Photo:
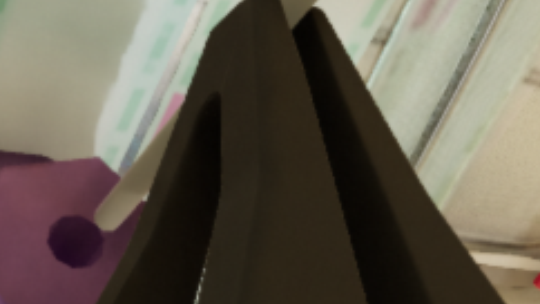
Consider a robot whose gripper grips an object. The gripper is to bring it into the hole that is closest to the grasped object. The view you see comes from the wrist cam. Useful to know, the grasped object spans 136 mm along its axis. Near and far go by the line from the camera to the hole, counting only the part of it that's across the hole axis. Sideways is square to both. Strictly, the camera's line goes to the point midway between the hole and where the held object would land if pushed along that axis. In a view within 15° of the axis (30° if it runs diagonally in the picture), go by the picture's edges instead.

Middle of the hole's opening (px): [76, 241]
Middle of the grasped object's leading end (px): [105, 220]
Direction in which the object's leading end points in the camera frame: [-0.51, 0.61, 0.61]
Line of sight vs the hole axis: 34 deg
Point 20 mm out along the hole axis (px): [113, 185]
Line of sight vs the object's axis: 34 deg
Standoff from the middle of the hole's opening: 5 mm
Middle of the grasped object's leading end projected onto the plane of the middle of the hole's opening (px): [97, 232]
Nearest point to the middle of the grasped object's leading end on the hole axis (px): [84, 228]
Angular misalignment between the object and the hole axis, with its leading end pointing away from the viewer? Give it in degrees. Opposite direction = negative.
+1
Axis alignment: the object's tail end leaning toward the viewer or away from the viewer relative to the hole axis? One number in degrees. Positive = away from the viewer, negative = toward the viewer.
-1
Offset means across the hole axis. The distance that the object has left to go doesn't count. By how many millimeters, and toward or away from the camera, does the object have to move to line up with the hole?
4 mm toward the camera.
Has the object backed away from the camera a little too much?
Yes
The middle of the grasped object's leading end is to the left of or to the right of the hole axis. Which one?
Right
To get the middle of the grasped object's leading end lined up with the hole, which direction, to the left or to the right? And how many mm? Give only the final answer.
2 mm left
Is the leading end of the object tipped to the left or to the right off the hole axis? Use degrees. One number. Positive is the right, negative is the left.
-3
